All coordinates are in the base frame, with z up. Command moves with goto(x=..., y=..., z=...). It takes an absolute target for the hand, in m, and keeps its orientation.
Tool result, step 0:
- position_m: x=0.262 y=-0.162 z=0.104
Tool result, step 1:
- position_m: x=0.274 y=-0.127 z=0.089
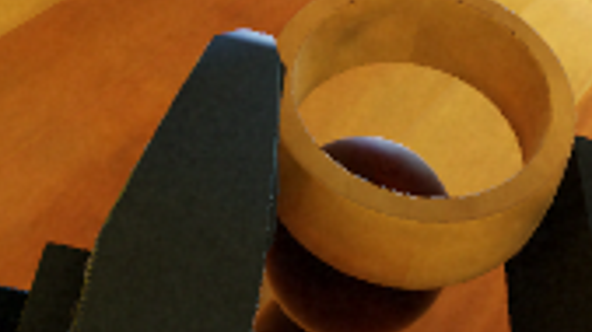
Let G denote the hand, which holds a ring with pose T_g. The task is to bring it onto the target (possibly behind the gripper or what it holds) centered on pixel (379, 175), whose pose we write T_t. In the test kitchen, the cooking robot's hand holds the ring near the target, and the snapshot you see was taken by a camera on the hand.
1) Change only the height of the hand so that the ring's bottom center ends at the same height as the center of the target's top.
goto(x=0.274, y=-0.127, z=0.079)

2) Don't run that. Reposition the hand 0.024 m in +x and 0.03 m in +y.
goto(x=0.298, y=-0.097, z=0.089)
